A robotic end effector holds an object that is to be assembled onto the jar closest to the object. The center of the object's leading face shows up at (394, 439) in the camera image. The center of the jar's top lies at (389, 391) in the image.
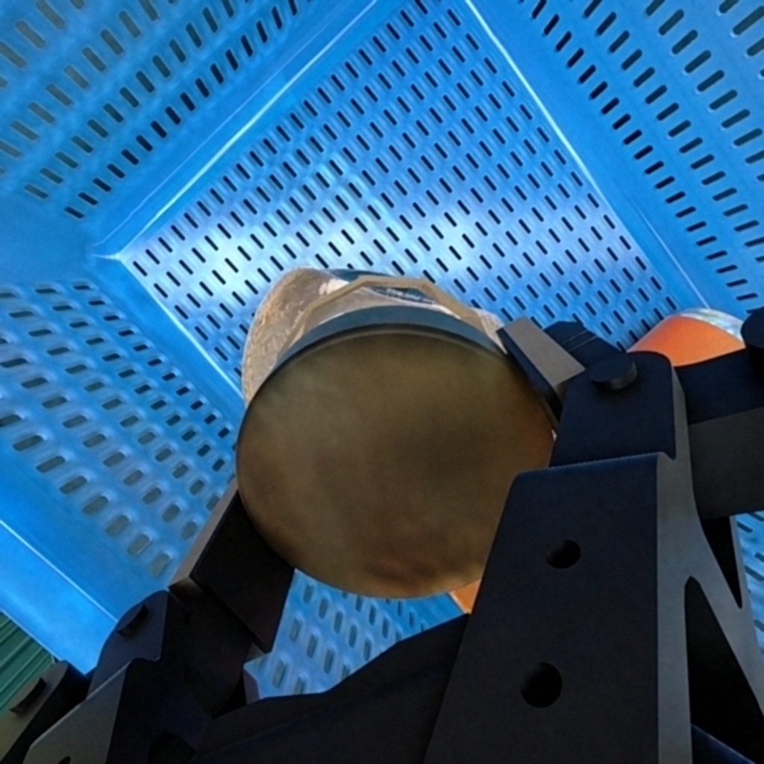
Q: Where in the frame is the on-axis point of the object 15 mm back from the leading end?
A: (394, 475)
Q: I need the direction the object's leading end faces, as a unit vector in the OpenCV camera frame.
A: [0.03, -0.38, 0.93]
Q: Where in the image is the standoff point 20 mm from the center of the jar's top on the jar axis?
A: (396, 405)
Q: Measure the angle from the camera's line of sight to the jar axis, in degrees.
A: 10 degrees
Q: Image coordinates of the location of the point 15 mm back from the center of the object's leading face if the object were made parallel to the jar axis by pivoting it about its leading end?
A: (400, 458)
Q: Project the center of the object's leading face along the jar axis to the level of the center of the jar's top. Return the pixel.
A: (391, 431)
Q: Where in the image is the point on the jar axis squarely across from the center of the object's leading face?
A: (392, 397)
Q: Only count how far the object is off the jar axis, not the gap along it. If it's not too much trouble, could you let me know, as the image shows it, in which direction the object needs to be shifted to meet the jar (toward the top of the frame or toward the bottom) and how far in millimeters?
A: Toward the top of the frame, 10 mm
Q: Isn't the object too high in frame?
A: No
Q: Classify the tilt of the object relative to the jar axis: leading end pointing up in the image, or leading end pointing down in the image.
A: up
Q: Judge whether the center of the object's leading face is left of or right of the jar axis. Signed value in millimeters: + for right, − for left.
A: +1
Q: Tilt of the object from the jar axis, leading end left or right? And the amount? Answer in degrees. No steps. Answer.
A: right, 5 degrees
